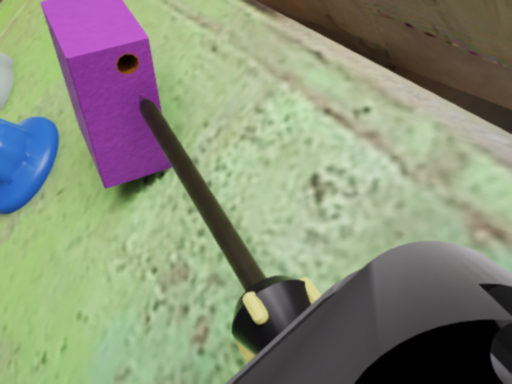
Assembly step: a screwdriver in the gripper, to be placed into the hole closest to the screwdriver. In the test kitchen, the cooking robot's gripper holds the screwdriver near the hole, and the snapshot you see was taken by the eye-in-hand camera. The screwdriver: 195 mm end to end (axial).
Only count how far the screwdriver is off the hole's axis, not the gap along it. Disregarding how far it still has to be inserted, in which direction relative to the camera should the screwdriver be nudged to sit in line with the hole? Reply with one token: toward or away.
toward
